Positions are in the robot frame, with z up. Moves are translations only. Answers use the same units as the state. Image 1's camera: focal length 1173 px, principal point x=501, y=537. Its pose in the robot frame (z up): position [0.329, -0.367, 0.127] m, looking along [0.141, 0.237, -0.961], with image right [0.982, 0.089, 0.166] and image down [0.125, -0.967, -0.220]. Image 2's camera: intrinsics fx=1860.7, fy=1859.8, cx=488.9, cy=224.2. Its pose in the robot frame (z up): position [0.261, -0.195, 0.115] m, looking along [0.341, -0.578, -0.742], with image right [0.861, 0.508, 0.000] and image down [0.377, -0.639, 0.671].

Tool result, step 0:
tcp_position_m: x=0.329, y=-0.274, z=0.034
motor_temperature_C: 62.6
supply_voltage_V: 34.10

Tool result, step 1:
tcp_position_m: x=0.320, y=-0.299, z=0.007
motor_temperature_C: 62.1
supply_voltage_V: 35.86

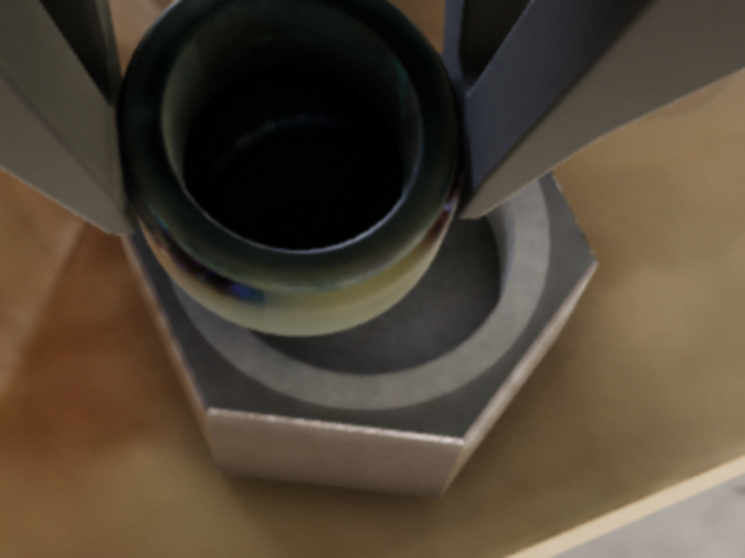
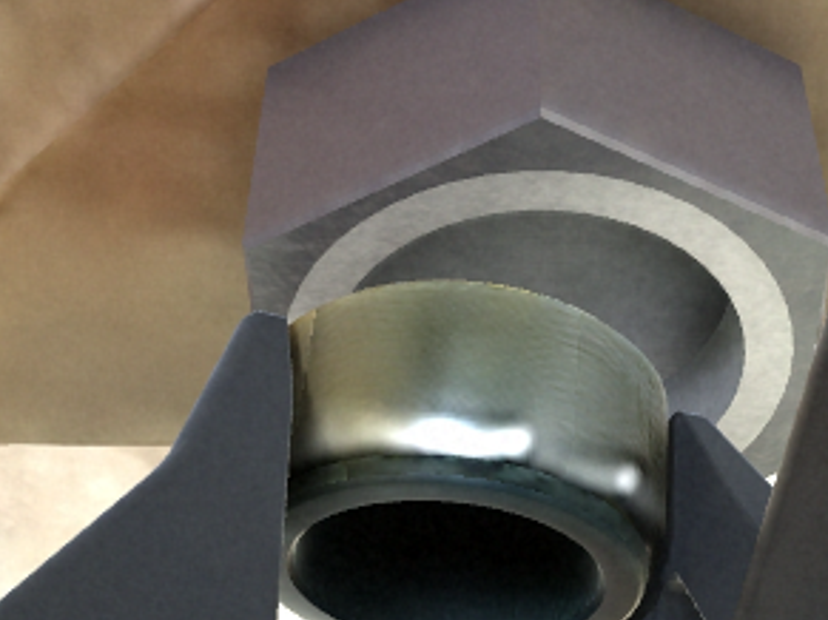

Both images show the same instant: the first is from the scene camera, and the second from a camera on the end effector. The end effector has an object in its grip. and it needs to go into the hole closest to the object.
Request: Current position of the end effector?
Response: x=0.320, y=-0.299, z=0.007
